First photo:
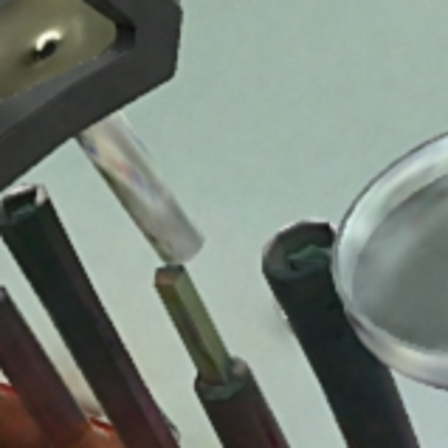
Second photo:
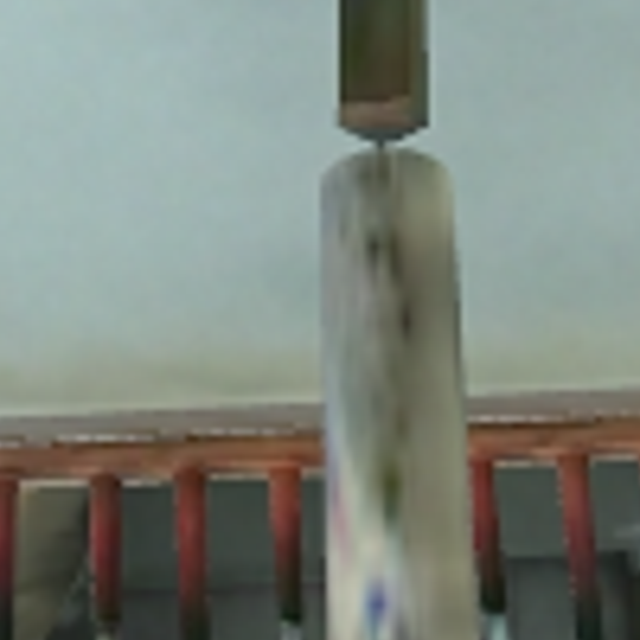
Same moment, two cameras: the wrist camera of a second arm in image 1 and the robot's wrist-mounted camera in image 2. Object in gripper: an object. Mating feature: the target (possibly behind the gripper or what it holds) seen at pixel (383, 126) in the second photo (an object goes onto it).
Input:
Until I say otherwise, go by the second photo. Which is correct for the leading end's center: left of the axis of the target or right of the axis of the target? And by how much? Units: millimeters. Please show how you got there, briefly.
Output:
Leading end at (386, 185), target at (383, 126)
Gap along the axis ≈ 2.3 mm
Pushed straight on, it lands at (386, 163)
Its miss has a component of 1.5 px right
Scale that way ≈ 10.94 px/mm
Offset = 1.5 / 10.94 = 0.1 mm
So: right, 0.1 mm
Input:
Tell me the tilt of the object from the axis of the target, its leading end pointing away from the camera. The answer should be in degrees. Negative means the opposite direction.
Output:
7
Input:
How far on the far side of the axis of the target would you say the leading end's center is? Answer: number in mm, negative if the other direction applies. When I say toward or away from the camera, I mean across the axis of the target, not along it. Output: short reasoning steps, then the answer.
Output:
The second photo: leading end at (386, 185), target at (383, 126)
The first photo: leading end at (182, 246), target at (167, 272)
Let g be the gap along the axis, d the offset away from the second photo's camera, and s the offset to the right in the second photo
s ≈ 0.1 mm
In the second photo it looks 5.4 mm out along the axis: 0.89 g + 0.46 d = 5.4
In the first photo it looks 6.2 mm across the axis (right is positive): 0.85 d - 0.52 s = 6.2
Solving: g = 2.3 mm, d = 7.4 mm
So: 7.4
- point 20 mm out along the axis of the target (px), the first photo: (136, 213)
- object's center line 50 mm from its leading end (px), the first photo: (84, 105)
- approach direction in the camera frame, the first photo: [0.42, 0.71, 0.57]
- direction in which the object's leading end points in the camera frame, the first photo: [0.50, 0.62, 0.60]
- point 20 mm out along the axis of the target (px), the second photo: (390, 339)
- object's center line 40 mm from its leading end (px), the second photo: (401, 601)
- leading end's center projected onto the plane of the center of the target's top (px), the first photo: (185, 252)
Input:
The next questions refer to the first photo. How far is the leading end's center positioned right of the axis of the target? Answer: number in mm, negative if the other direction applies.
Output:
6.1
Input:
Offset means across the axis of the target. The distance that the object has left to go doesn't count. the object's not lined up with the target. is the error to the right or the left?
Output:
to the right
